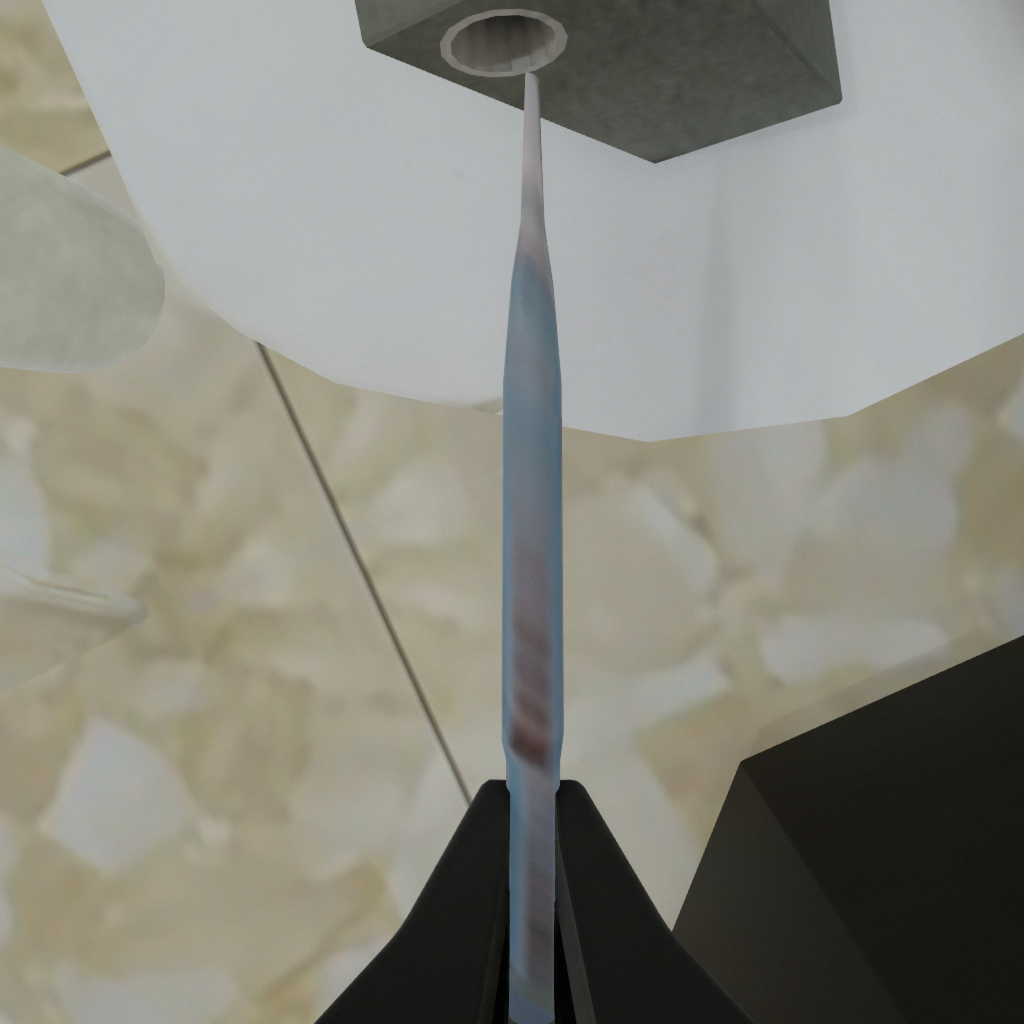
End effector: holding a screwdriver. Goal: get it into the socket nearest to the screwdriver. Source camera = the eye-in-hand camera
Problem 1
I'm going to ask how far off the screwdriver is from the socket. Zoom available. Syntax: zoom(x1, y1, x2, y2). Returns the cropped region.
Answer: zoom(310, 0, 820, 510)
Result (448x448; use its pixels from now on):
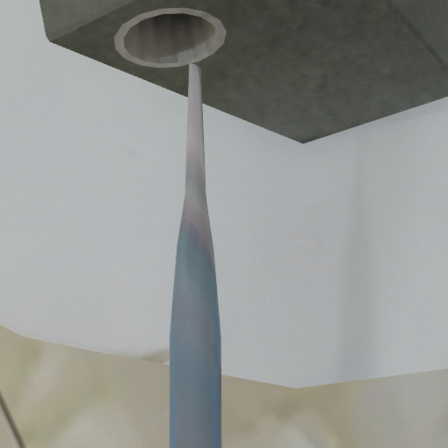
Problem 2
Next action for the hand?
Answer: Tilt the screwdriver's tail end 10° right, pivoting on its leading end. Move the screwdriver 2.3 mm left. Then slide it straight in.
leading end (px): (195, 67)
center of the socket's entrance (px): (171, 40)
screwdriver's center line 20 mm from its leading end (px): (195, 237)
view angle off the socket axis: 69°
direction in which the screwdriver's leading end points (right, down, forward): [0.00, -0.99, -0.11]
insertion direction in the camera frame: [-0.18, -0.98, -0.10]
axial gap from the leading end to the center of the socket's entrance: 4.2 mm
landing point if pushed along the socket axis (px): (188, 31)
